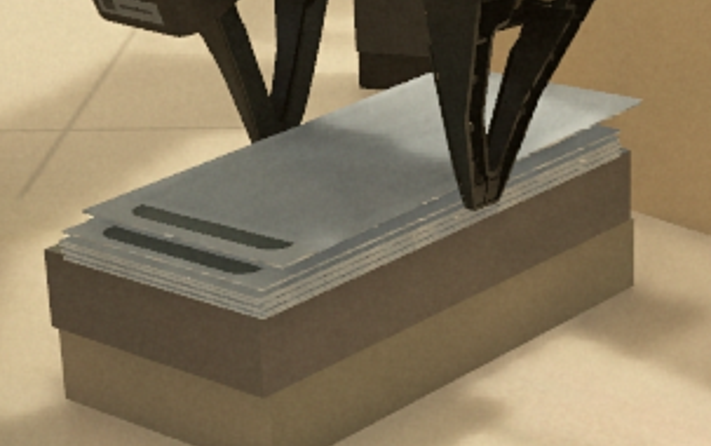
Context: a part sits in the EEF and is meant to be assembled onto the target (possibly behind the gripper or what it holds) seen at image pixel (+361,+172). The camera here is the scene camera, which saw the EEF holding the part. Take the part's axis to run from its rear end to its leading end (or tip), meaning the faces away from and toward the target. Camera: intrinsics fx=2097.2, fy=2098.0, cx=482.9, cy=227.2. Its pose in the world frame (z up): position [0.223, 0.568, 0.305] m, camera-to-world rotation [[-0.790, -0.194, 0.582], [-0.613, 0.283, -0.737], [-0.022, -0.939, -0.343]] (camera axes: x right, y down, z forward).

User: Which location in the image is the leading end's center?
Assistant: (377, 155)

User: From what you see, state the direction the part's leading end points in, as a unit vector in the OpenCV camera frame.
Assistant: [0.04, 0.93, 0.36]

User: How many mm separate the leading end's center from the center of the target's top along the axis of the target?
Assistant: 5.1 mm

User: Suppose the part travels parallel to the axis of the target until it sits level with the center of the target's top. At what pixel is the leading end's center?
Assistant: (378, 170)

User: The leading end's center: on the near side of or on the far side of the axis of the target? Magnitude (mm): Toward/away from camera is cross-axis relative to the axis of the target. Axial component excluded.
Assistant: Unclear from this view: probably between 4.0 mm to the near side and 6.0 mm to the far side. I'd look again from closer, or from another side.

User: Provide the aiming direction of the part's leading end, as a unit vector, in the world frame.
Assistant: [0.00, -0.02, -1.00]

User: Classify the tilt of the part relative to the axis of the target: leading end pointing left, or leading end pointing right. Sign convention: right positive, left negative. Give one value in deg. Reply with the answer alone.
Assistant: +1

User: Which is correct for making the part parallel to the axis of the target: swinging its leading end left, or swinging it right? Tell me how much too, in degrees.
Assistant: Left, 1 deg

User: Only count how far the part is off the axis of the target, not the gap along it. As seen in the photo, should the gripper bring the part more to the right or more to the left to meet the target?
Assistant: It should bring it more to the left.

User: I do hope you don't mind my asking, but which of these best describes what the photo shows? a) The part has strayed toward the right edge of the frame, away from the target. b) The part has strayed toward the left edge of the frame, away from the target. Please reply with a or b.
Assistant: a

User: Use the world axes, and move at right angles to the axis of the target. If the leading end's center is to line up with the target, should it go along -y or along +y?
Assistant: +y

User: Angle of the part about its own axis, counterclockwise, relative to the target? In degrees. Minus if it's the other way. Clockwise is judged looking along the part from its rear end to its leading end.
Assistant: 0

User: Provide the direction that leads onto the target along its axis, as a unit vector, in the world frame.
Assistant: [0.00, 0.00, -1.00]
